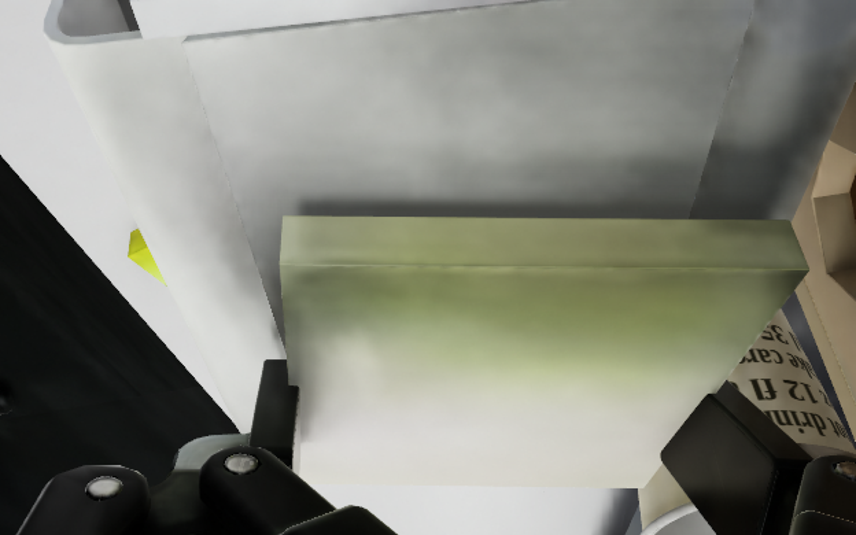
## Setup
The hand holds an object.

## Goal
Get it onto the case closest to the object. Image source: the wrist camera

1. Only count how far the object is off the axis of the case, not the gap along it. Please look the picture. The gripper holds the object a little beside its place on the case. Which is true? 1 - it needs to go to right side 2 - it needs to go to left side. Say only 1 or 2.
2
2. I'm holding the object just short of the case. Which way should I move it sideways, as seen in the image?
Left.
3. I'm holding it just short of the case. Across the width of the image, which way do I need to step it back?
To the left.
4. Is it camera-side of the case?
No.
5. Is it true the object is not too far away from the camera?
No
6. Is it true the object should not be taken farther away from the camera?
Yes
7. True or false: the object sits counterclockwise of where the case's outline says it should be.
False.
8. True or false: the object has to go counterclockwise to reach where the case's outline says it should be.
True.
